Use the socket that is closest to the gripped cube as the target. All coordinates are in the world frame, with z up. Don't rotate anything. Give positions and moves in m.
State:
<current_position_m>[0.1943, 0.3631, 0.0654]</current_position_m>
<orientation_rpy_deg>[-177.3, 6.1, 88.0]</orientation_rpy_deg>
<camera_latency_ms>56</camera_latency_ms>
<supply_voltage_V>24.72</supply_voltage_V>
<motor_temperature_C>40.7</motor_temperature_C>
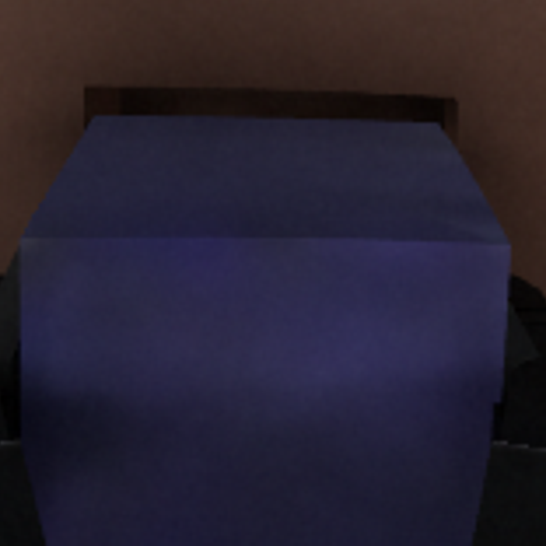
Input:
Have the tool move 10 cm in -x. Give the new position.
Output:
[0.0943, 0.3631, 0.0654]
